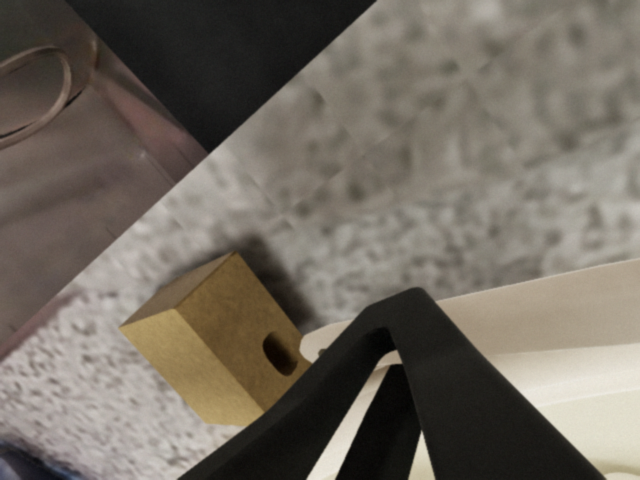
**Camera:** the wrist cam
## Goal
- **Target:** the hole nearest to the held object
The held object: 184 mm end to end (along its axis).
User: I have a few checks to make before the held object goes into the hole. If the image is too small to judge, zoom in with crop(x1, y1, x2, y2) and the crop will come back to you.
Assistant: crop(200, 300, 340, 440)
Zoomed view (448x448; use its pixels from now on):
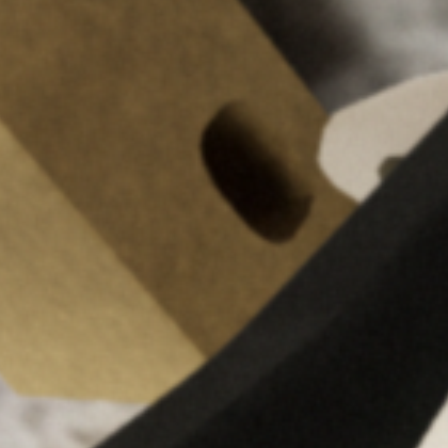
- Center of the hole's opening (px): (258, 171)
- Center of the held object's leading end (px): (336, 163)
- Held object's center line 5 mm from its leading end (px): (376, 157)
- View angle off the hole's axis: 38.2 degrees
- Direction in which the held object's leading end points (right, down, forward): [-0.70, 0.28, 0.66]
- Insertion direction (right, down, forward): [-0.68, 0.27, 0.68]
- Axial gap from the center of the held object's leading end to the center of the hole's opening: 16.8 mm
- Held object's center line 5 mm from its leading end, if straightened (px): (375, 158)
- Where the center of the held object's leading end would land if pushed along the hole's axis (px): (218, 179)
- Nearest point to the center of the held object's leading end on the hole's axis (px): (376, 155)

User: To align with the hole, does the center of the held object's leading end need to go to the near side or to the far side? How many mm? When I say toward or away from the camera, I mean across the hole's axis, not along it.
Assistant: Far side, 4.9 mm
